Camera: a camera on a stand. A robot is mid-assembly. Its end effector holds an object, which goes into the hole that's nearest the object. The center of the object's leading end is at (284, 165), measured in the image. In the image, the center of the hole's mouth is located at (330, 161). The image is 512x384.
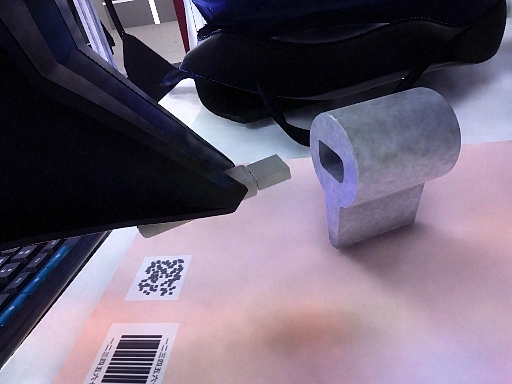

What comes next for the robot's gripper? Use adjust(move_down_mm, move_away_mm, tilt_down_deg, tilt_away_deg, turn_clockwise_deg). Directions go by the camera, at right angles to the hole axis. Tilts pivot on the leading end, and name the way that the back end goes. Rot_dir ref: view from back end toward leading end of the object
adjust(3.4, -2.8, -5, -2, 2)

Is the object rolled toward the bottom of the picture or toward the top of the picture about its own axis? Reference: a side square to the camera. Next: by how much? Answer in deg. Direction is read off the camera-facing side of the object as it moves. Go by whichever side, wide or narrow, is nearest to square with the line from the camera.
down, 31 degrees
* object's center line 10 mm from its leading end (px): (257, 175)
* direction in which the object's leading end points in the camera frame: [0.92, -0.37, 0.14]
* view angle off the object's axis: 76 degrees
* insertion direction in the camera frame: [0.94, -0.29, 0.17]
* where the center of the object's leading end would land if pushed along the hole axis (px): (324, 153)
